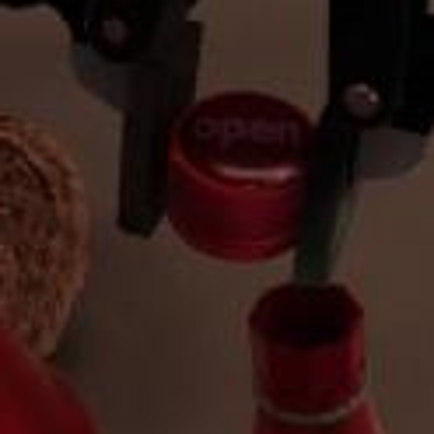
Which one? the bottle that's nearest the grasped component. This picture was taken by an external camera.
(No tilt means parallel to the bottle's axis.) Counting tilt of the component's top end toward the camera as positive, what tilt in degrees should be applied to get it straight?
-12°
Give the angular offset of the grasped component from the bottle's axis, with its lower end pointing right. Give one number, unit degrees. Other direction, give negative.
-7
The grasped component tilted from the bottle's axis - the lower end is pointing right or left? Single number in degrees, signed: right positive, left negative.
-7
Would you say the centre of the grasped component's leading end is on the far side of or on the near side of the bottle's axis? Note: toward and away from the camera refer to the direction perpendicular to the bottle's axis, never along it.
far side
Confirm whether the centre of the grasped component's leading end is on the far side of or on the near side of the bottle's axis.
far side
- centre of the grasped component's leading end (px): (241, 203)
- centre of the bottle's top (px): (306, 314)
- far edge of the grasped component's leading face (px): (241, 150)
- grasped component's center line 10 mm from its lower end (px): (244, 166)
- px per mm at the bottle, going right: 4.8
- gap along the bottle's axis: 26.5 mm
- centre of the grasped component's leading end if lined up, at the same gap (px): (300, 210)
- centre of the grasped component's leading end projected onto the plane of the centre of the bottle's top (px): (251, 307)
